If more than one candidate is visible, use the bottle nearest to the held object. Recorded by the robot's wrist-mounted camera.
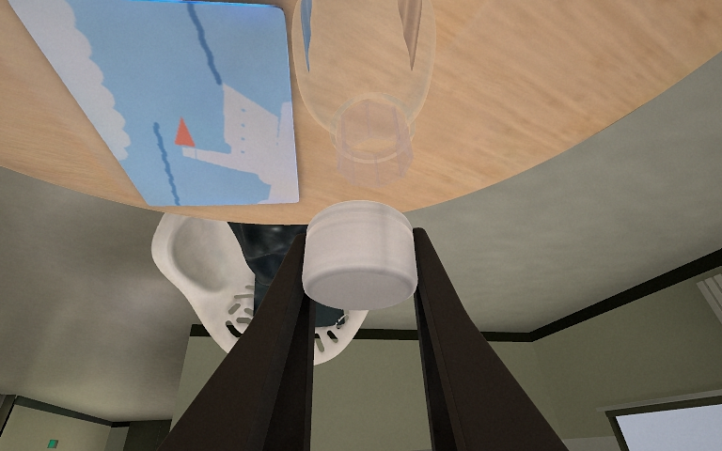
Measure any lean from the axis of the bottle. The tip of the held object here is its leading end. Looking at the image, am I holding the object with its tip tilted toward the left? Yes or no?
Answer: No

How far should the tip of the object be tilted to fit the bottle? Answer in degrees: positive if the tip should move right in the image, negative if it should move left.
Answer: -3°

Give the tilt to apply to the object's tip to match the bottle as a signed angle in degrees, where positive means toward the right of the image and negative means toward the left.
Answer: -3°

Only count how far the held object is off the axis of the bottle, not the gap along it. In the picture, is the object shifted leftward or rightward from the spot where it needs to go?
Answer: It's shifted leftward.

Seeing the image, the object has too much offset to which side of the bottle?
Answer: The left

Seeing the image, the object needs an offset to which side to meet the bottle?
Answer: The right

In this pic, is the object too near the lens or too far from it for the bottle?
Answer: Too far
